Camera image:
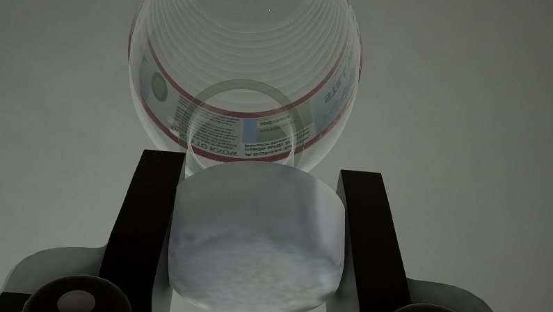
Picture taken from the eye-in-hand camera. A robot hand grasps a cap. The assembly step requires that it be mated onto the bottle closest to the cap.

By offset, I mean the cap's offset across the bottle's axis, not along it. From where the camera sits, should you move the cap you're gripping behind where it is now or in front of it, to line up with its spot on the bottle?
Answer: Behind
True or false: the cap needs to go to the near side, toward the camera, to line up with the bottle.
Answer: False
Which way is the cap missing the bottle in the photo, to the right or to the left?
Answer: It's missing it to the right.
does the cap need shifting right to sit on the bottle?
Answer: no
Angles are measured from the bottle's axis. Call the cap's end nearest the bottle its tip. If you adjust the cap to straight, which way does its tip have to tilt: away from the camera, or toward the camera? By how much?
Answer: Away from the camera, 22.2 degrees
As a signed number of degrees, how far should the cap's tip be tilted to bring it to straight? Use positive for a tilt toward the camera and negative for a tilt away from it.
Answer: -22.2°
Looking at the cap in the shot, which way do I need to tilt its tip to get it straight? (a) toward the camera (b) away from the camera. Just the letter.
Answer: b
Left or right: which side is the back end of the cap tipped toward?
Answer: Left
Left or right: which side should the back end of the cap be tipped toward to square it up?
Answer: Right
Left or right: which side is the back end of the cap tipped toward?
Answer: Left
